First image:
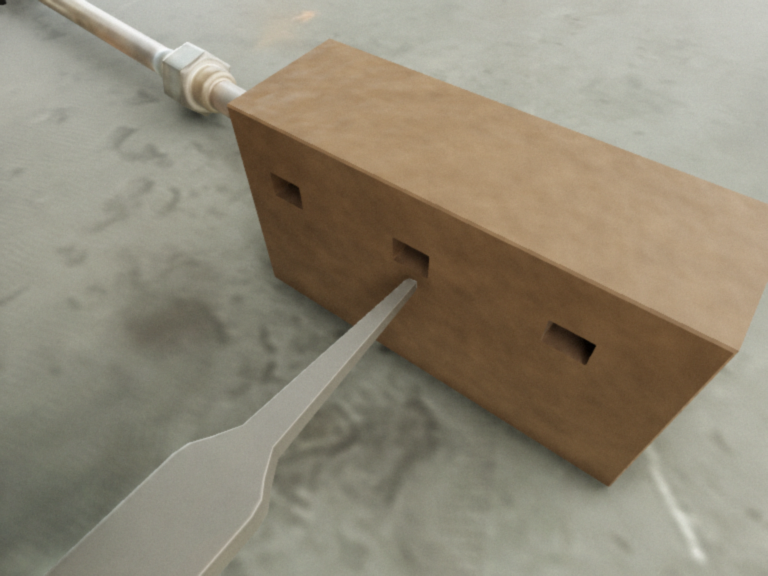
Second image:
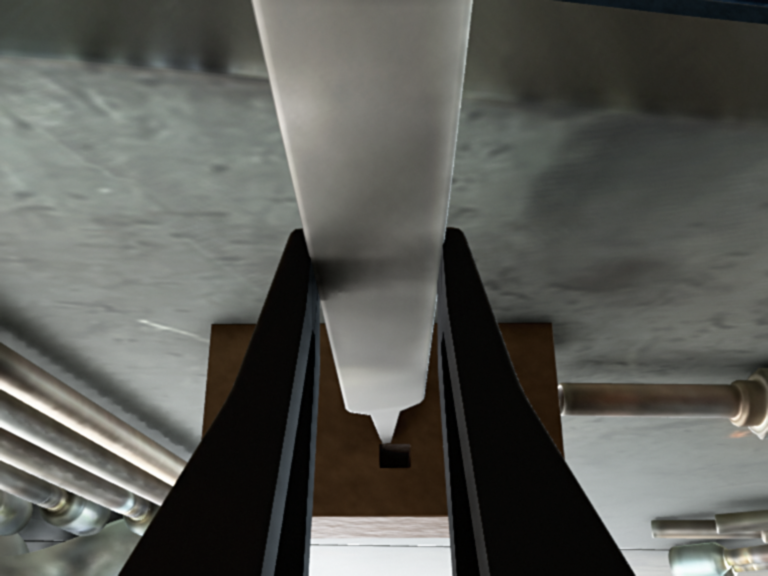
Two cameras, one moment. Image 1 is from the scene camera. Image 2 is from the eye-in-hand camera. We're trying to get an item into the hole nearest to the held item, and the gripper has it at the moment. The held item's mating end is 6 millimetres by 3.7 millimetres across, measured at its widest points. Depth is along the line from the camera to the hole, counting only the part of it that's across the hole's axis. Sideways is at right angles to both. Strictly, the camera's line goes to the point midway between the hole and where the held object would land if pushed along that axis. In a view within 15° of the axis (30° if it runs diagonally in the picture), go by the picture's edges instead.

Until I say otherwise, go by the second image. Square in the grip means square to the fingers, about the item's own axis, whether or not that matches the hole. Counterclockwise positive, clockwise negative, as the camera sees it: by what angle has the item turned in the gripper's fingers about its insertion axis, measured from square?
7°
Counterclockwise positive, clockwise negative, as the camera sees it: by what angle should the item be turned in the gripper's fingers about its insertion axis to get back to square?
-7°
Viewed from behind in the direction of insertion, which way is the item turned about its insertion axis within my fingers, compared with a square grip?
Anticlockwise
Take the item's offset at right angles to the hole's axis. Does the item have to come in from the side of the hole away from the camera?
Yes
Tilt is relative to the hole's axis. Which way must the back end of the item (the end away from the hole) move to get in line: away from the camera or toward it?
Away from the camera
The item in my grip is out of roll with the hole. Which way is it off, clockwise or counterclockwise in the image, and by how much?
Counterclockwise, by 7°.
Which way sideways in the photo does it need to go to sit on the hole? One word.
right
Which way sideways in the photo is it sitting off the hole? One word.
left
